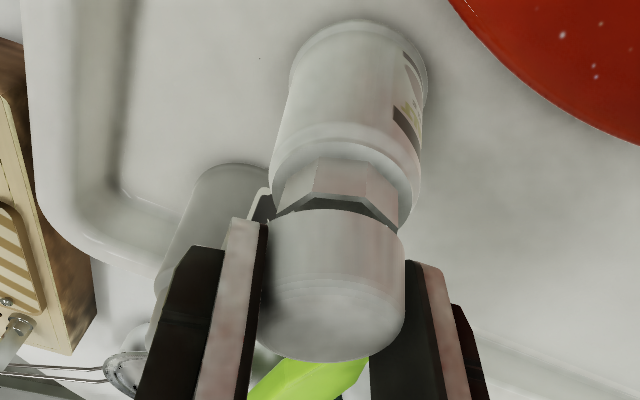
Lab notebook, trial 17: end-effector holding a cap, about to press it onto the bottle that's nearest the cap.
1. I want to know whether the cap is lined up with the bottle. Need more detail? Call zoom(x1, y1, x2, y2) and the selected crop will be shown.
zoom(250, 160, 470, 380)
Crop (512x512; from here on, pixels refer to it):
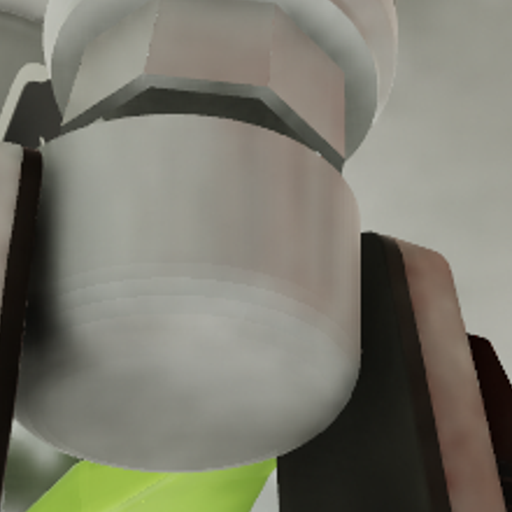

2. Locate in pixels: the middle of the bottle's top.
(197, 182)

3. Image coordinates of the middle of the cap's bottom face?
(173, 237)

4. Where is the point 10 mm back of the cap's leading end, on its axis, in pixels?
(173, 341)

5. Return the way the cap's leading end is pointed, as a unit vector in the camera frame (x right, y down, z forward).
[0.01, -0.73, 0.69]

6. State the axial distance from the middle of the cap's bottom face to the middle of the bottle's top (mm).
4.9

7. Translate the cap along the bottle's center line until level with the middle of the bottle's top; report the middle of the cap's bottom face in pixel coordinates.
(180, 195)

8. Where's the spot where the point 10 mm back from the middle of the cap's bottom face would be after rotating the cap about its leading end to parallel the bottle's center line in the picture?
(157, 335)

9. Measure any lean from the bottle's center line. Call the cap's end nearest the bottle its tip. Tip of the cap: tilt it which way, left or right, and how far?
7° to the right

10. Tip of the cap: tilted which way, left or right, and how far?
7° to the left

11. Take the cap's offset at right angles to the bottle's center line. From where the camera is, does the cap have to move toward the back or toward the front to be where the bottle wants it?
front

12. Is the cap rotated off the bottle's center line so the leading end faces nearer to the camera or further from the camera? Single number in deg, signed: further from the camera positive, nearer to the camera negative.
-4

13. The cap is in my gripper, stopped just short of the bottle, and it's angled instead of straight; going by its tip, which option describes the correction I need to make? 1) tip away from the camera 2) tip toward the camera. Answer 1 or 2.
1
